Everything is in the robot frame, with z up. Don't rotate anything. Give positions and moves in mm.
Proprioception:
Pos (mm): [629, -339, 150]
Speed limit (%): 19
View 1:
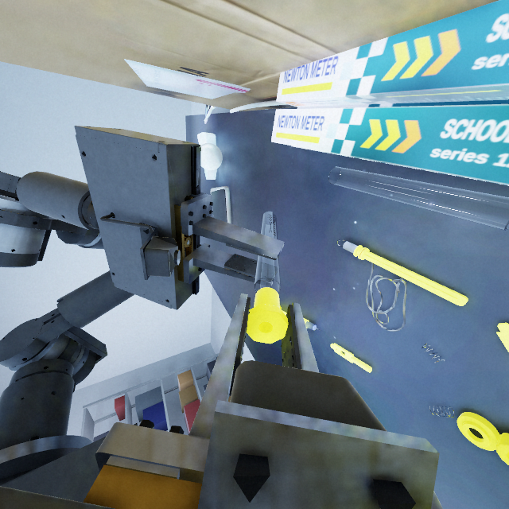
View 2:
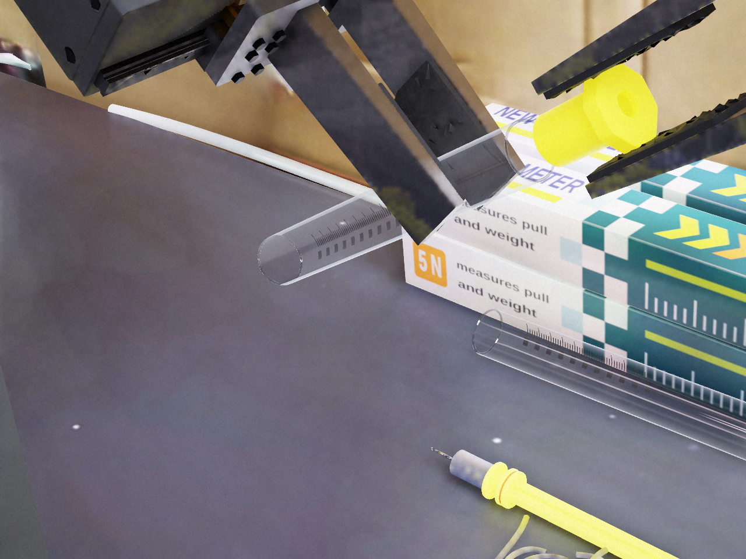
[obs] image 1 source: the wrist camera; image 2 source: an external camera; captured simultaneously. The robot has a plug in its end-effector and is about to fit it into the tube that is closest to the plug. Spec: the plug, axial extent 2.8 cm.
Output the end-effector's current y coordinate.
-339 mm
